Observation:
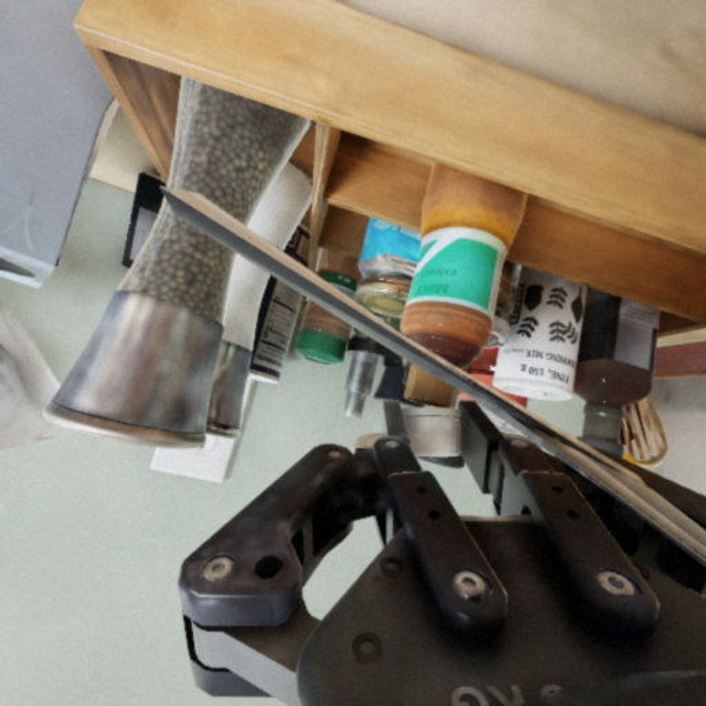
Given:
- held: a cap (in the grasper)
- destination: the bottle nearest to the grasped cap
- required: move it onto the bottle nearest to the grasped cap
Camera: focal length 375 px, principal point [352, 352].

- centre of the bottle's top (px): [428, 403]
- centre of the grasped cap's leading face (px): [426, 410]
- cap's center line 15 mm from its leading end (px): [427, 444]
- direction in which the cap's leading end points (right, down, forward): [0.01, -0.97, 0.22]
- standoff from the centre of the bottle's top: 4.6 mm
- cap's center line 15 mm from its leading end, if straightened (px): [419, 443]
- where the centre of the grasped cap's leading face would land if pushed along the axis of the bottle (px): [428, 399]
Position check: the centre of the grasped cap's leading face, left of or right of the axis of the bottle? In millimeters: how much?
left, 0.5 mm
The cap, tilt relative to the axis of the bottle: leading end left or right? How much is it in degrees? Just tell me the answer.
left, 13°
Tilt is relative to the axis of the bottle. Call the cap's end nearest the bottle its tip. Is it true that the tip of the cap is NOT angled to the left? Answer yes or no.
no
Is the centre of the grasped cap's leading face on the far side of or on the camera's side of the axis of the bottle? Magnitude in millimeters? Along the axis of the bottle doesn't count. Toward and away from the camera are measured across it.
Unclear from this view: probably between 19.0 mm to the camera's side and 8.0 mm to the far side. I'd look again from closer, or from another side.
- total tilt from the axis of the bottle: 13°
